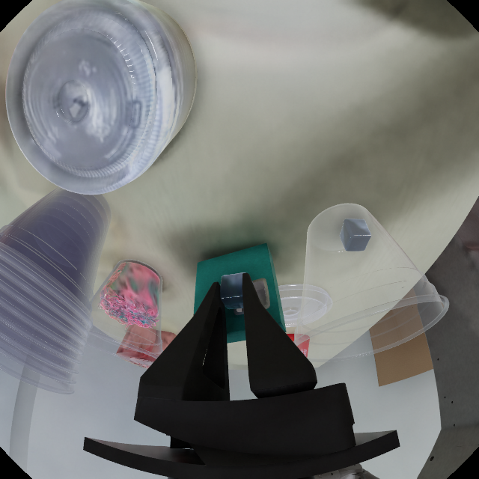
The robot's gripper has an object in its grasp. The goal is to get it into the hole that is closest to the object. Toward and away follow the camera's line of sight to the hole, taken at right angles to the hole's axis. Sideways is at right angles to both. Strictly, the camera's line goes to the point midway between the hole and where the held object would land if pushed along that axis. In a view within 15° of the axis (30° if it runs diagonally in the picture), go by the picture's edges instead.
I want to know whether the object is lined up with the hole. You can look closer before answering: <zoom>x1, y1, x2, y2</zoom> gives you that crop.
<zoom>180, 260, 280, 360</zoom>
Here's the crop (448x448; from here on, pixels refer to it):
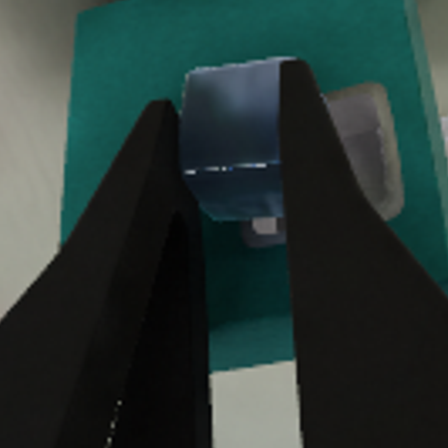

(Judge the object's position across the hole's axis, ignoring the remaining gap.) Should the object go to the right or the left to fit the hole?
It should go to the right.

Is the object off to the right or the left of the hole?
It's off to the left.

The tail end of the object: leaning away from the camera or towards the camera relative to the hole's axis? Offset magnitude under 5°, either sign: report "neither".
neither

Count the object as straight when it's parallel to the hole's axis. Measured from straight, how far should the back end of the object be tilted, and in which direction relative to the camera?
4°, away from the camera

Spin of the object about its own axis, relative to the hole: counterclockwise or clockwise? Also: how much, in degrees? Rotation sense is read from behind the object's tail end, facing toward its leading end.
8° clockwise

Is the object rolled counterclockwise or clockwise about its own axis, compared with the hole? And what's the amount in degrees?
8° clockwise

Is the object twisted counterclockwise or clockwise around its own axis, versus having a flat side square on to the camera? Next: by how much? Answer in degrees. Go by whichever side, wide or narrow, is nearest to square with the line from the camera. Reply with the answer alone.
35° clockwise
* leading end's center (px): (274, 167)
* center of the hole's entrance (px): (316, 162)
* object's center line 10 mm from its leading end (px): (253, 138)
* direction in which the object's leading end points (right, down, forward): [0.31, 0.62, 0.72]
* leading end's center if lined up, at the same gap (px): (311, 154)
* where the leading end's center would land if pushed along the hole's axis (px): (280, 174)
